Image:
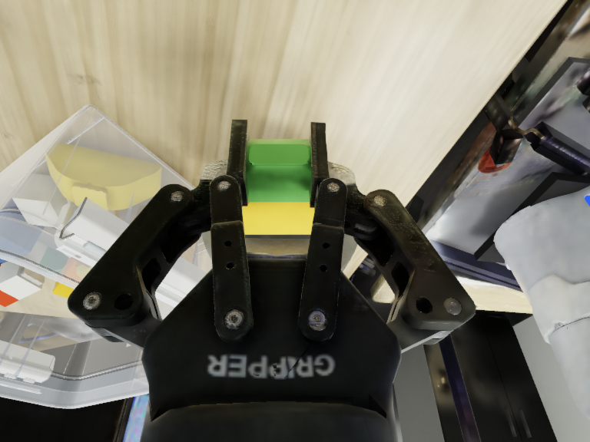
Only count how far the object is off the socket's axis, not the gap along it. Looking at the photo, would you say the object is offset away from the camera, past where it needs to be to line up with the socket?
No

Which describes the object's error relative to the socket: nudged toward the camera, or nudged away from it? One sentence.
It's nudged toward the camera.
